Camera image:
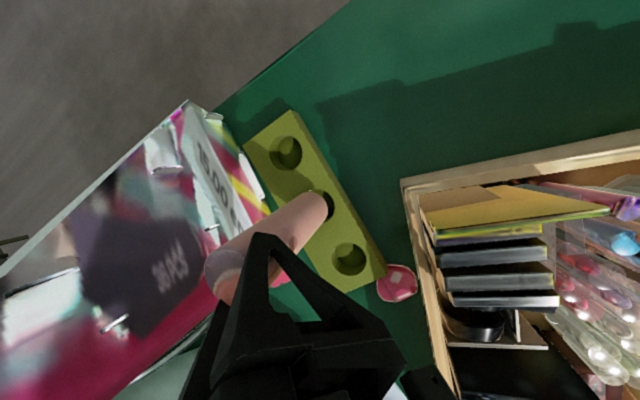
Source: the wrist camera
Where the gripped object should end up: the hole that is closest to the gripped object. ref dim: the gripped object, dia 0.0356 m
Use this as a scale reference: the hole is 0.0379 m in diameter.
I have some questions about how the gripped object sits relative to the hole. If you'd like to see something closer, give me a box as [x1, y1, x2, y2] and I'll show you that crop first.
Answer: [250, 160, 350, 260]
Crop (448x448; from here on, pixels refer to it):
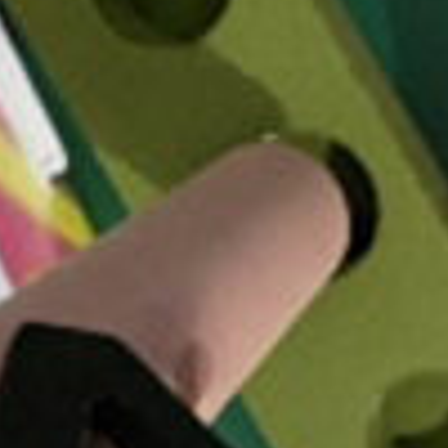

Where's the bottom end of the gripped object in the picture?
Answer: (273, 218)

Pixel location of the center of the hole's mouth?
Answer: (301, 208)

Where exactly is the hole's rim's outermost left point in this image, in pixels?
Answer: (225, 204)

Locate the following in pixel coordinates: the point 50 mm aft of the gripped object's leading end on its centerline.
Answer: (184, 298)

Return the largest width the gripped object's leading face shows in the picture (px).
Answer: 160 px

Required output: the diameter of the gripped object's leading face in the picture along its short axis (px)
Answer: 143 px

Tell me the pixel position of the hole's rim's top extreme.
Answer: (300, 129)

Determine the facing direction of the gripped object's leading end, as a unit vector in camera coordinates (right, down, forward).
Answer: [0.29, -0.26, 0.92]

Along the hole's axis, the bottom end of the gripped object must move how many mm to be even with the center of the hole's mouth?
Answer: Hard to tell from this far: probably 6 to 34 mm. A closer look would help.

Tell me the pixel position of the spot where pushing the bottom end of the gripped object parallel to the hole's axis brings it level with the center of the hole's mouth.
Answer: (295, 202)

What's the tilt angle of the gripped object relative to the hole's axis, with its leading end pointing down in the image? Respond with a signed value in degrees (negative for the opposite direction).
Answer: -4.4

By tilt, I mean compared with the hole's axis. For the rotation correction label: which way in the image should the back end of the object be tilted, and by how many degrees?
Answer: Right, 1.8°

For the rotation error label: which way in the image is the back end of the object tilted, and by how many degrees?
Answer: Left, 1.8°

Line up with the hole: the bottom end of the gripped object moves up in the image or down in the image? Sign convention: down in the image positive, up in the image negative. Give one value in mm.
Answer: 1.5
